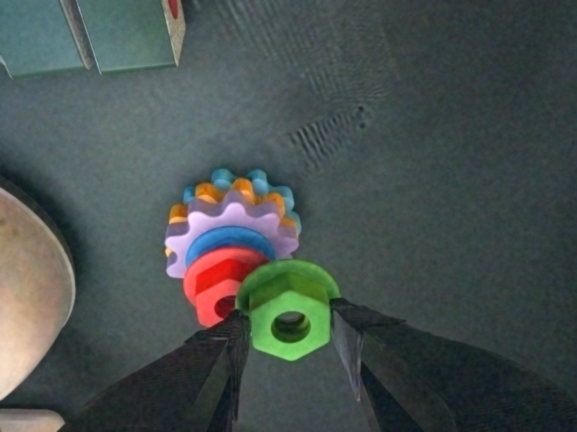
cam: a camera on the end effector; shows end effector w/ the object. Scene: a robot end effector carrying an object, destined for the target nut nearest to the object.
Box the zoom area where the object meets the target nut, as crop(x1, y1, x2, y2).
crop(120, 120, 430, 430)
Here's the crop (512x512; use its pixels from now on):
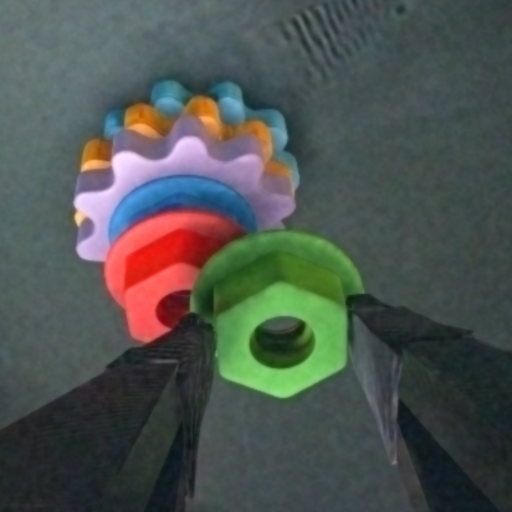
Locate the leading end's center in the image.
[277, 301]
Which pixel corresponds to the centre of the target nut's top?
[185, 312]
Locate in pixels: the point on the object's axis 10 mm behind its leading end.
[281, 332]
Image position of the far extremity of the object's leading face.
[279, 368]
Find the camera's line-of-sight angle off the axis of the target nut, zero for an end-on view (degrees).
48°
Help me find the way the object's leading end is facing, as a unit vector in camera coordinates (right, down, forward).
[-0.08, -0.44, 0.90]
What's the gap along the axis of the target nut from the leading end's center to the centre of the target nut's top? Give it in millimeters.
4.7 mm
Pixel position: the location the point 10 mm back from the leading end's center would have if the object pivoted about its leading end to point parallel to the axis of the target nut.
[282, 340]
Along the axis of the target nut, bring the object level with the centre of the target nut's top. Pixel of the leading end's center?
[274, 283]
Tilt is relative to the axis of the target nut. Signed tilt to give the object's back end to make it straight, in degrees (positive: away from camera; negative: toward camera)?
+11°
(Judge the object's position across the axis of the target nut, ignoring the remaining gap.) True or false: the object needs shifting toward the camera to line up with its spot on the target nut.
False
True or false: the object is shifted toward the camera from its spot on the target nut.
True
